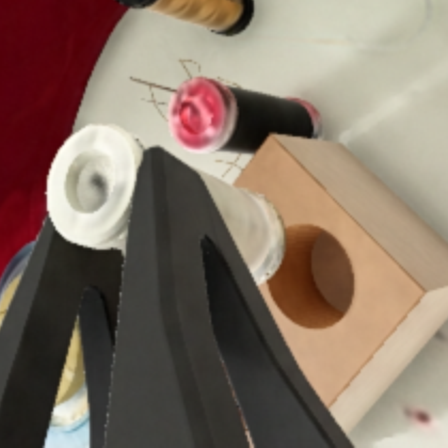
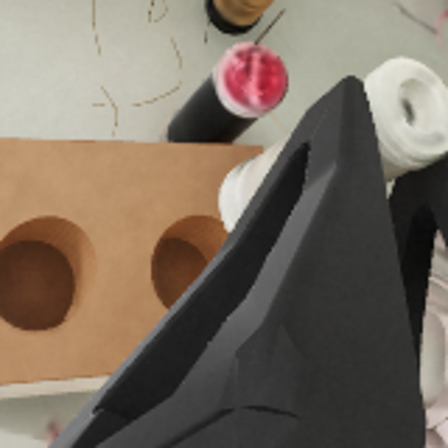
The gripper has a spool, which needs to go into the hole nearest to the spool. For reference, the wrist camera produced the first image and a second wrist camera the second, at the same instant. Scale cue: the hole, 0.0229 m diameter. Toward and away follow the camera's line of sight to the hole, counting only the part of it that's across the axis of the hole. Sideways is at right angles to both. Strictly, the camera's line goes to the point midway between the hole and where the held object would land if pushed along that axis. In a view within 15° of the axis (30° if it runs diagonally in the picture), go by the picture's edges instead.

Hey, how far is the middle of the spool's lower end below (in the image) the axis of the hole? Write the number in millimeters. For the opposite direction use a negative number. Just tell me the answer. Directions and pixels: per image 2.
-7.9
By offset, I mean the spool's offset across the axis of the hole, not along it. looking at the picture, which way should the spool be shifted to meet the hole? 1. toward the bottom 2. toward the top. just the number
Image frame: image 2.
1
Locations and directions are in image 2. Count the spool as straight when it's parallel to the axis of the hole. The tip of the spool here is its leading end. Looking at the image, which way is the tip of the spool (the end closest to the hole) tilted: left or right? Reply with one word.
left
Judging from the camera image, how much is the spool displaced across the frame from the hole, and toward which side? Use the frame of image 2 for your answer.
4.3 mm toward the right
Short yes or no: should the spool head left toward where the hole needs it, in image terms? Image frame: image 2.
Yes
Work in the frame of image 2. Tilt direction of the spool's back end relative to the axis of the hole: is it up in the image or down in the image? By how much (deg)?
6 deg up
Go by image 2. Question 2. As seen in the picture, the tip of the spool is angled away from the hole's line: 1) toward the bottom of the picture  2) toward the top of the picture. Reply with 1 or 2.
1
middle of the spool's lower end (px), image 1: (246, 238)
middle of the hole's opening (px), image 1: (308, 275)
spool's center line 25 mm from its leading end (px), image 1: (188, 216)
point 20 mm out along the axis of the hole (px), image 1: (266, 282)
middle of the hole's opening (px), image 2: (199, 266)
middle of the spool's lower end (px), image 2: (256, 207)
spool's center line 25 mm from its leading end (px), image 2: (320, 167)
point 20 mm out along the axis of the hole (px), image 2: (227, 249)
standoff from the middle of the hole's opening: 25.2 mm
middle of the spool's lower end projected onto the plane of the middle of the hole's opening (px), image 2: (219, 232)
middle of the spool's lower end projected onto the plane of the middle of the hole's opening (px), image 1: (298, 234)
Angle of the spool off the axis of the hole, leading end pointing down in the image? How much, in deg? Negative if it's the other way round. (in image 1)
10
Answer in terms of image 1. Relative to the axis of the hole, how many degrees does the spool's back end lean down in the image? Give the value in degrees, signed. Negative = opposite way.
-10
